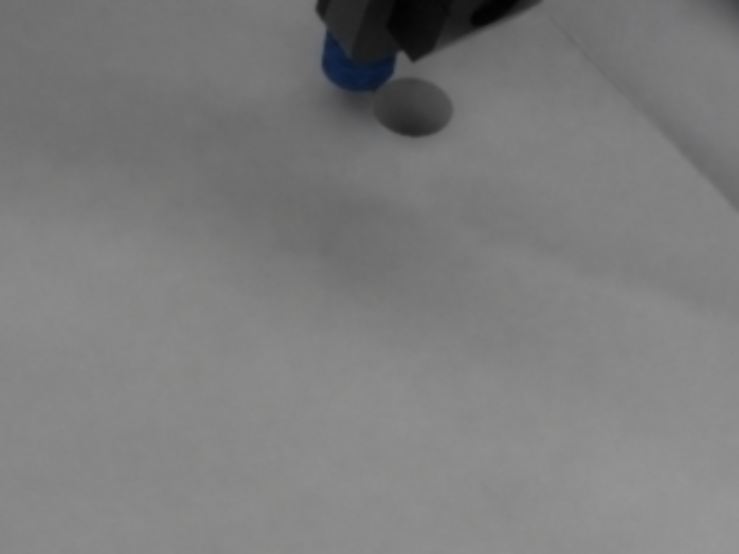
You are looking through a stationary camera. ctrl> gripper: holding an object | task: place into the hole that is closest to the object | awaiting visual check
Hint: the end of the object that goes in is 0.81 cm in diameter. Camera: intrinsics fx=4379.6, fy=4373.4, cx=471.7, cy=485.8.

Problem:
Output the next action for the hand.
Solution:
Swing the object's top 7.3 degrees farther from the camera, pivoting on its leading end. Move the object 7 mm right and 2 mm closer to the camera. Then guide it straight in.
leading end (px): x=358, y=63
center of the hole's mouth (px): x=412, y=106
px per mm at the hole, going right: 9.0
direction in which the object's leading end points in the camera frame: [-0.11, 0.52, 0.85]
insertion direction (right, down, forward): [-0.12, 0.63, 0.77]
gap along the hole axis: 4 mm
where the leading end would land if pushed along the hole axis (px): x=354, y=87
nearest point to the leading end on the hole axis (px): x=415, y=82
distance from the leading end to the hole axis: 7 mm
